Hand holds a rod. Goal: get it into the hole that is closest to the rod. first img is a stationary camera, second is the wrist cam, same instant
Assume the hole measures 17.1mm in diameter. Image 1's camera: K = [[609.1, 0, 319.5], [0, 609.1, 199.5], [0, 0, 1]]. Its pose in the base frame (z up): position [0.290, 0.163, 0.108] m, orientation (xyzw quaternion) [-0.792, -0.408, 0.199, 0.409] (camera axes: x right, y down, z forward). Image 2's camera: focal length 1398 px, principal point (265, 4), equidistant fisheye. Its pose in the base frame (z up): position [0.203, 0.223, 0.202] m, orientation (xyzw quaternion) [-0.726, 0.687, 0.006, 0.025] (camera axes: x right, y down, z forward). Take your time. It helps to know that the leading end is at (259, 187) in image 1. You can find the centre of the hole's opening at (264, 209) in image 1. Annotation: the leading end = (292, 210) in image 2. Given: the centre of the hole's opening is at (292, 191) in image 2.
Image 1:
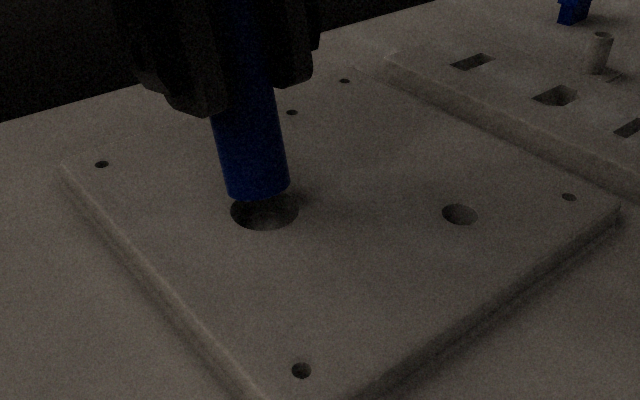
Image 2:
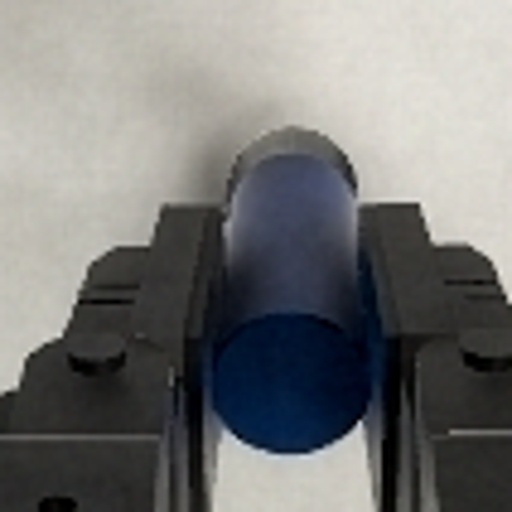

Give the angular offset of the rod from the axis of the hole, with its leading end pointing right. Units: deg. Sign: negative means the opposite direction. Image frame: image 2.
-1
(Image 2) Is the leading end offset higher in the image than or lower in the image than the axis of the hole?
Lower
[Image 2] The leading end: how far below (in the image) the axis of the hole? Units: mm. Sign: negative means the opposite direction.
1.8
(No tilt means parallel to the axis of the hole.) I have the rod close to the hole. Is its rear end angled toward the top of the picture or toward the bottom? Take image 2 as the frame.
Bottom
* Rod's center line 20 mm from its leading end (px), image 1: (243, 111)
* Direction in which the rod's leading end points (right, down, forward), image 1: [0.15, 0.89, 0.43]
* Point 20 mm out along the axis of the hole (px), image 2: (288, 209)
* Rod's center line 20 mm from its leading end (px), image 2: (291, 270)
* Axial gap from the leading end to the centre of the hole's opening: 5.7 mm
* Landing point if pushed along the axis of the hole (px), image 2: (293, 205)
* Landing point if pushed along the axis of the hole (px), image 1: (260, 206)
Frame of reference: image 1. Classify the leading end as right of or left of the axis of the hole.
Left
